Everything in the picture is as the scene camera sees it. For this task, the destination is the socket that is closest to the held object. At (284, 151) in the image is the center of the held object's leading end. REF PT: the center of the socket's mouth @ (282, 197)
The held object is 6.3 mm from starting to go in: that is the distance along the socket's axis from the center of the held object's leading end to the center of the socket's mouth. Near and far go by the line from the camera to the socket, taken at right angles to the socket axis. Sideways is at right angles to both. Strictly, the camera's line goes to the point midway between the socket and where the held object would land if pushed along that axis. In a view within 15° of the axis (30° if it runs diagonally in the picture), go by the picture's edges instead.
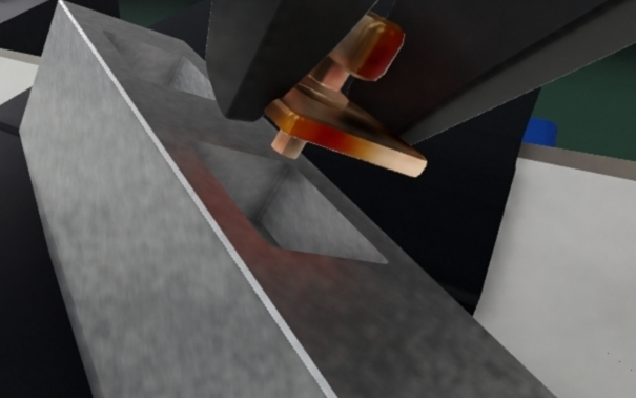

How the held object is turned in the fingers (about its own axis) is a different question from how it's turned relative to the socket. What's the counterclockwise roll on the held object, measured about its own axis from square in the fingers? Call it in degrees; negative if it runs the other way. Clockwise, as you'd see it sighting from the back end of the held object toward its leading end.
-6
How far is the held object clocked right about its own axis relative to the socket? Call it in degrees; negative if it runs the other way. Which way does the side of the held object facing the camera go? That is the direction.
-7
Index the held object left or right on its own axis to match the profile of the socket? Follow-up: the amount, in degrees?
Right, 7°
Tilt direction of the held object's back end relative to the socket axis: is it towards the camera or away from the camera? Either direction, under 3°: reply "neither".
neither
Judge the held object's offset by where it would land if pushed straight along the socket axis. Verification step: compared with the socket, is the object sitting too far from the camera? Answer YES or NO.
NO
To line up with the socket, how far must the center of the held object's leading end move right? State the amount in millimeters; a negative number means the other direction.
2.9
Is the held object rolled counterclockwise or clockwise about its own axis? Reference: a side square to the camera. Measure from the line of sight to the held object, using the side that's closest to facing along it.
Counterclockwise
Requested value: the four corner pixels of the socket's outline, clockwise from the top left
(184, 137), (291, 163), (392, 265), (268, 246)
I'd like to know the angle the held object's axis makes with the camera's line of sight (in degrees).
75°
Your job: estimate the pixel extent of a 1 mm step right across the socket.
7.3
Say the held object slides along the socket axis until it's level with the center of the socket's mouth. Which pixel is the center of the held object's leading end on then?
(261, 191)
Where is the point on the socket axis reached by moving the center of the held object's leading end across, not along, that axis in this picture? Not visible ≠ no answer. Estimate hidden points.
(305, 158)
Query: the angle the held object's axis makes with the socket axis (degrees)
1°
